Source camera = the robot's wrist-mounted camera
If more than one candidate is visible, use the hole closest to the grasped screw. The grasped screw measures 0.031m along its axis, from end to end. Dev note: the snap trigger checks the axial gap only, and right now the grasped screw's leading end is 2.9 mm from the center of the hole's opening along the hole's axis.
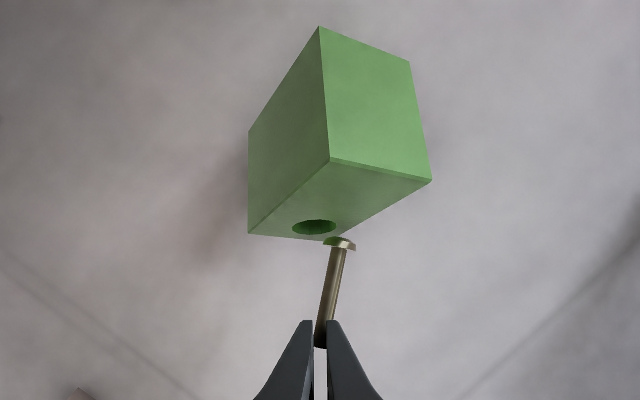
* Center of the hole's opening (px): [314, 227]
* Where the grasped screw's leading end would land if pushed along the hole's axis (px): [340, 228]

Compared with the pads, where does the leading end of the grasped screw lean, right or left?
Right

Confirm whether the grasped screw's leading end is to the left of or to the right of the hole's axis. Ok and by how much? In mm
Right, 8 mm

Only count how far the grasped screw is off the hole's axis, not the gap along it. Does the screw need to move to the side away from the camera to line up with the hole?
No

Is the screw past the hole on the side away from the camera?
Yes

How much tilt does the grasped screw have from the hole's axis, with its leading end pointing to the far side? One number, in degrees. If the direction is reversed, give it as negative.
-12.7

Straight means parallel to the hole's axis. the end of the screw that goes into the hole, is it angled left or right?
right

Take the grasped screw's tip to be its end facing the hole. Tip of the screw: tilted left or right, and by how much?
Right by 16.1°
